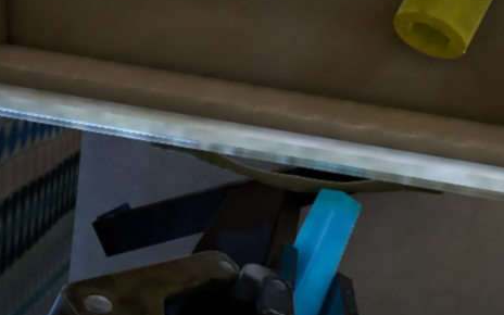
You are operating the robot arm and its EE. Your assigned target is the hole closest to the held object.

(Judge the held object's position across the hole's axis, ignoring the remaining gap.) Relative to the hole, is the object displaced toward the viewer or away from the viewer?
Toward the viewer

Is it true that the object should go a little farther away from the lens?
Yes

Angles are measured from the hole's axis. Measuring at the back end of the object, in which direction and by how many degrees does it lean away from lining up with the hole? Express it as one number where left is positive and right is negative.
-4°

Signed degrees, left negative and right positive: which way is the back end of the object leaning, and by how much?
+4°

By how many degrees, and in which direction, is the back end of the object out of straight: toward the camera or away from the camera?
21°, toward the camera
